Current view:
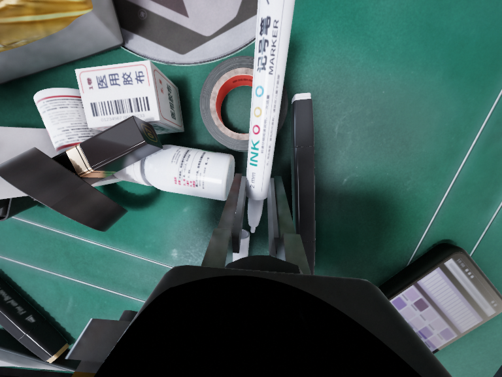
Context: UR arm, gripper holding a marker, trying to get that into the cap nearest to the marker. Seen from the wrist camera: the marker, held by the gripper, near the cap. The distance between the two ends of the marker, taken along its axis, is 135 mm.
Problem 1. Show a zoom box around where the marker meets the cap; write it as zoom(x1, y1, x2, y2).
zoom(210, 180, 310, 280)
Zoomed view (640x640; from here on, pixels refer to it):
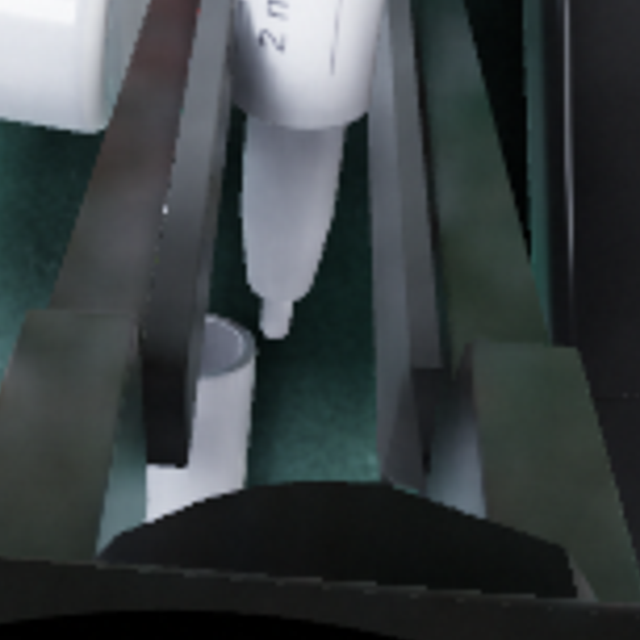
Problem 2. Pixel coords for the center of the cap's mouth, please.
[199, 344]
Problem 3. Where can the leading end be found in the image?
[274, 335]
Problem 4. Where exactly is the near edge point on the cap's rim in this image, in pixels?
[195, 370]
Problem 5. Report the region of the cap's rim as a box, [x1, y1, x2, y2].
[155, 319, 242, 370]
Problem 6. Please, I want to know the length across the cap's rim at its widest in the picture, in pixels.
87 px
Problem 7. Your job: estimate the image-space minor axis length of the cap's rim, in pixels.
50 px
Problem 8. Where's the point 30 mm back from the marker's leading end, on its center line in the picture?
[297, 113]
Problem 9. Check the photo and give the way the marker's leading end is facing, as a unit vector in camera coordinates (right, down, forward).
[-0.07, 0.89, 0.45]
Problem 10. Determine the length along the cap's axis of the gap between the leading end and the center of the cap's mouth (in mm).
8 mm
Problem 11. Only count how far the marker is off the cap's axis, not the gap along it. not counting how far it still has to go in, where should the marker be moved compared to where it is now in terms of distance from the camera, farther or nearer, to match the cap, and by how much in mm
farther, 10 mm
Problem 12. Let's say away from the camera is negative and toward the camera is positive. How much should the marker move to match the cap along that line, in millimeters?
-10 mm
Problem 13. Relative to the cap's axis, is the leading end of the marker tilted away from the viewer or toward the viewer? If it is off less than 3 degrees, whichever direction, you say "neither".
Away
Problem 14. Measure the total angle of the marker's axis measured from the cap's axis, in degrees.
9 degrees
